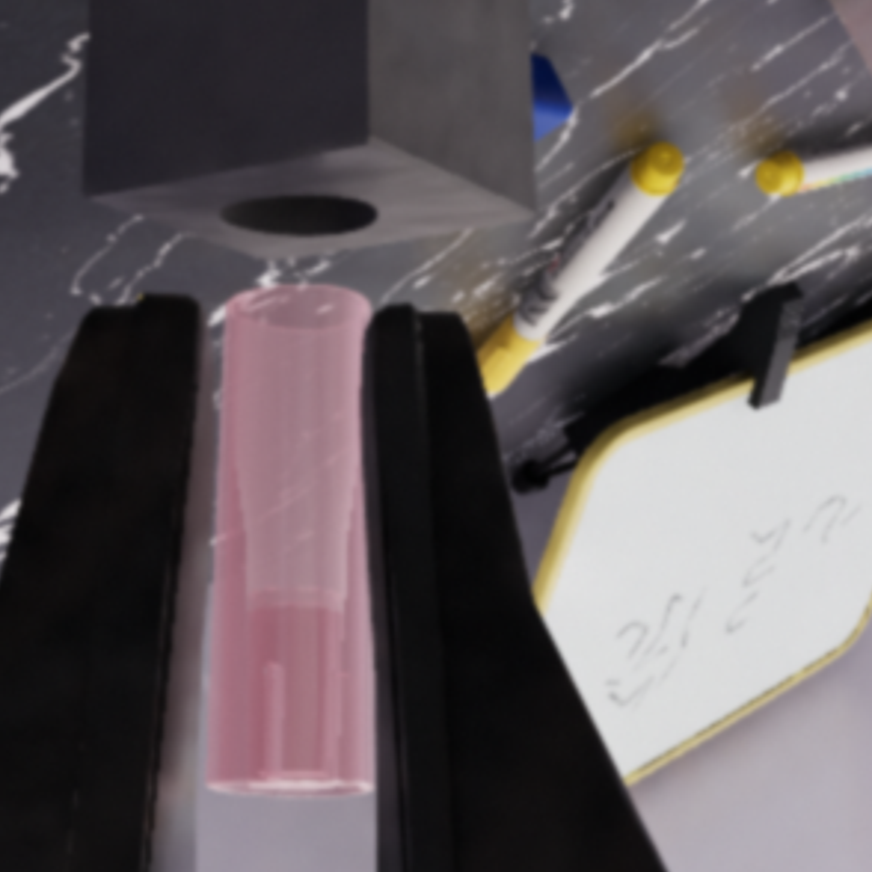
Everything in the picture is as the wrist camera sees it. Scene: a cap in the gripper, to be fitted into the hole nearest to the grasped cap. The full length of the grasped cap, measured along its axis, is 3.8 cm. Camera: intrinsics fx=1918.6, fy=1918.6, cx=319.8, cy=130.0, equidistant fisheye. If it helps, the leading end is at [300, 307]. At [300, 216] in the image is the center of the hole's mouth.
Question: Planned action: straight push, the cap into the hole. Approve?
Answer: No. Swing the cap's rear end 7° away from the camera, pivoting on its leading end. Move the cap 7.2 mm away from the camera. Then push it straight in.
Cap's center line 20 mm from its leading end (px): [296, 551]
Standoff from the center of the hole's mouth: 9.5 mm
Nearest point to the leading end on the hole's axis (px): [300, 325]
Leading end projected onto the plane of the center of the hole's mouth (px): [300, 193]
